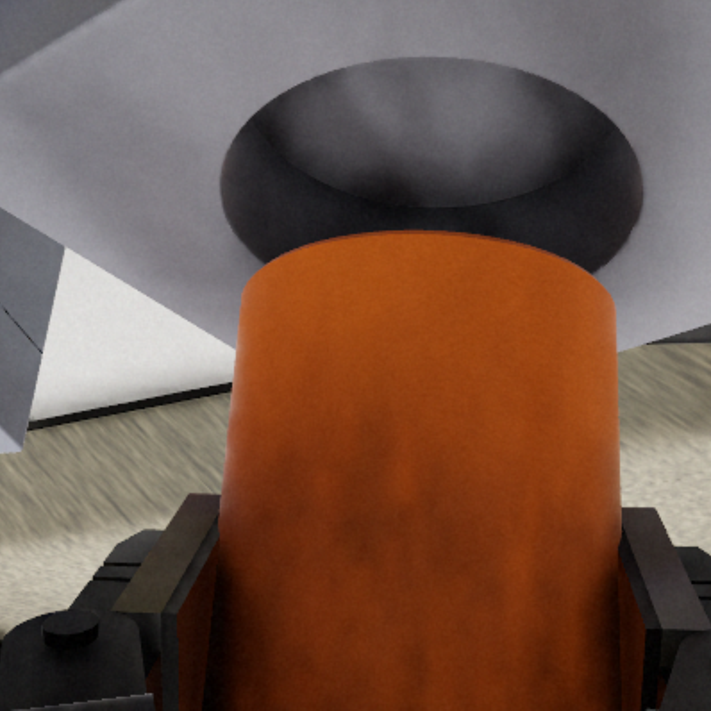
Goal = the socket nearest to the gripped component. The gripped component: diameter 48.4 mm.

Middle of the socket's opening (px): (432,207)
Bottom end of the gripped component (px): (428,311)
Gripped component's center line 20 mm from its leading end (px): (423,460)
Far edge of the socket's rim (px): (430,317)
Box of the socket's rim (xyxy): [220, 59, 642, 316]
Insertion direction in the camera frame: [0.01, -0.85, 0.52]
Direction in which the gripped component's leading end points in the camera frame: [0.03, -0.93, 0.38]
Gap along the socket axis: 8.2 mm
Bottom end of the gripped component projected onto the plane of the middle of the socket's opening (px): (429,259)
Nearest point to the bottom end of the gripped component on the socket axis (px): (431,261)
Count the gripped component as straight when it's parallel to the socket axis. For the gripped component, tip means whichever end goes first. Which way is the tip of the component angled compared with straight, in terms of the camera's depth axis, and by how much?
Toward the camera, 9°
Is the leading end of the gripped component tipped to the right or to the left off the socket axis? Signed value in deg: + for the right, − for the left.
1
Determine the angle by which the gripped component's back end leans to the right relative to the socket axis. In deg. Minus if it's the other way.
-1
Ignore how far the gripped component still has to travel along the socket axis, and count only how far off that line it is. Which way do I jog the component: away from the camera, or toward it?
toward
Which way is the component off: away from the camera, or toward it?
away
